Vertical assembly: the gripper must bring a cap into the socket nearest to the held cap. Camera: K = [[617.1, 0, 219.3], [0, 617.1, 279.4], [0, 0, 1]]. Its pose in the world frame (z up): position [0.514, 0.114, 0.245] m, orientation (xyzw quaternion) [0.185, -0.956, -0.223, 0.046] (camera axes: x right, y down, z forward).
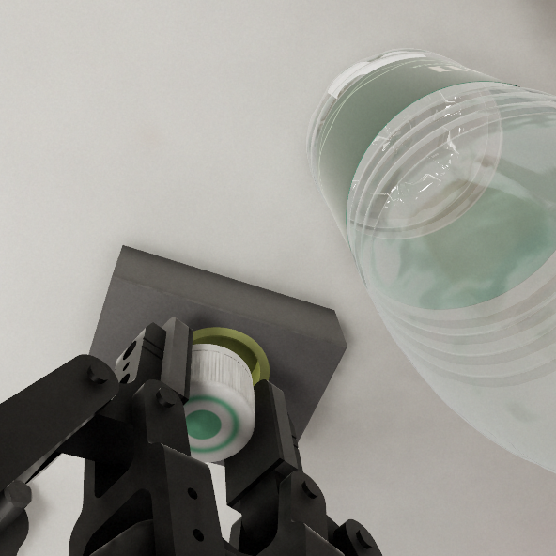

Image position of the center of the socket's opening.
(216, 373)
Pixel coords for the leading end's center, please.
(204, 383)
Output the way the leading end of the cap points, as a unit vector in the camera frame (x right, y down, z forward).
[0.00, -0.45, 0.89]
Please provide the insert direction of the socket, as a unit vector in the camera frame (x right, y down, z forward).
[-0.01, -0.44, 0.90]
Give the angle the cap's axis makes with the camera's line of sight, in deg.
36
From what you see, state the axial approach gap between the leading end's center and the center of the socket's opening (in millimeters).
28.7
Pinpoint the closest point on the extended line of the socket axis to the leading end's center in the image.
(216, 424)
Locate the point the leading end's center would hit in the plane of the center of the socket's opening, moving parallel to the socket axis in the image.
(205, 335)
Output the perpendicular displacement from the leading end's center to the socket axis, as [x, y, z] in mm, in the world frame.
[-9.4, 13.6, 0.0]
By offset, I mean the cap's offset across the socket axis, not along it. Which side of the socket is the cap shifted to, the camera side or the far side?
The camera side, 16.1 mm.
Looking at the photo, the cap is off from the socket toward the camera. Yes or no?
Yes
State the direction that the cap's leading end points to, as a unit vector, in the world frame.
[-0.01, -0.01, -1.00]
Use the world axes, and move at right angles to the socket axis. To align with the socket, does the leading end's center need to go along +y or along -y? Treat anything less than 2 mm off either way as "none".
+y
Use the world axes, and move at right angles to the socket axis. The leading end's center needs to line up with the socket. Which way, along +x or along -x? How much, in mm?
9.4 mm -x
